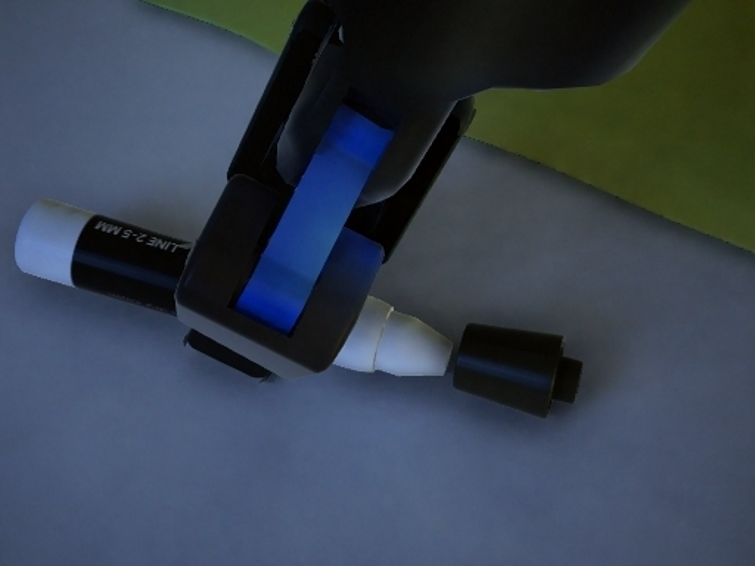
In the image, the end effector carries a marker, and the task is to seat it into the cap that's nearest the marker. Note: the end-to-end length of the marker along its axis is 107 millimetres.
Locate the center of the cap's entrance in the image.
(461, 355)
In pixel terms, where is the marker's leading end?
(448, 359)
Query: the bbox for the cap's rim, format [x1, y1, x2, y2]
[453, 325, 469, 386]
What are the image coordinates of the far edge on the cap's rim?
(464, 356)
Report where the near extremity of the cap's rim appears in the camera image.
(457, 354)
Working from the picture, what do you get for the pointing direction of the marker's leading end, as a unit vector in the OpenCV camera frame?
[0.95, 0.28, -0.14]
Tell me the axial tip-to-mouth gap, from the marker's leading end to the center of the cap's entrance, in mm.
3.1
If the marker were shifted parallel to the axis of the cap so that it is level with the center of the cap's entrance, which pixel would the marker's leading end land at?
(460, 361)
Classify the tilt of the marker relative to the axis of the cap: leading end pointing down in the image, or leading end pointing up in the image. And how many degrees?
3.4° down
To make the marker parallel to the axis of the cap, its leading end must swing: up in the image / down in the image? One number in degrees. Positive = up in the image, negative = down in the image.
+3.4
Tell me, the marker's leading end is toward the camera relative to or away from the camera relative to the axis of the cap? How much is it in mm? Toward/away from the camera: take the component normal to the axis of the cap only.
Can't tell exactly from this view: somewhere between 6.0 mm toward and 7.0 mm away. A closer look or another angle would help.
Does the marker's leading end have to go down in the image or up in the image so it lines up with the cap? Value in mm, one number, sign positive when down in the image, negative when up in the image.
-1.5
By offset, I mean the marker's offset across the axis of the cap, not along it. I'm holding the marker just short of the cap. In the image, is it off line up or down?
down
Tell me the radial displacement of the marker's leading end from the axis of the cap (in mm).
2.4
